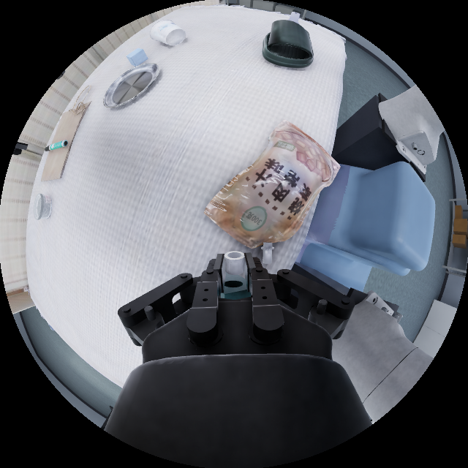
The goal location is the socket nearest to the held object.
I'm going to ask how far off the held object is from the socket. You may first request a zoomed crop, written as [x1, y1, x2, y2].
[190, 210, 290, 310]
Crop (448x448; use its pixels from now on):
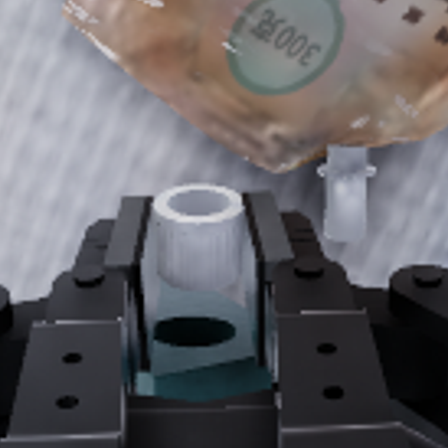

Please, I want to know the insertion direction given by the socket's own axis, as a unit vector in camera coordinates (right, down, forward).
[0.00, 1.00, 0.05]

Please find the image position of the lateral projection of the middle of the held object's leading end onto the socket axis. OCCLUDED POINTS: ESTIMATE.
[192, 270]

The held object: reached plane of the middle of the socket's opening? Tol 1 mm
no

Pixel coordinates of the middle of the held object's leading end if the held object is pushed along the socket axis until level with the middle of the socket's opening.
[199, 331]

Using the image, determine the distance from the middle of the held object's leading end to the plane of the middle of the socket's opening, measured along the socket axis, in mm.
14

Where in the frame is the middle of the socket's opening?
[192, 330]

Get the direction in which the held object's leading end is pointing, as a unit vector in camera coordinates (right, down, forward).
[0.01, 0.96, 0.29]

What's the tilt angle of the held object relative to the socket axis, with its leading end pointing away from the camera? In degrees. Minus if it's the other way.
14

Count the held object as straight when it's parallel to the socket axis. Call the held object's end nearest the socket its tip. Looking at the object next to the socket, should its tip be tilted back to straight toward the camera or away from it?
Its tip should be tilted back toward the camera.

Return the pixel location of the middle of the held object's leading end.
[199, 271]
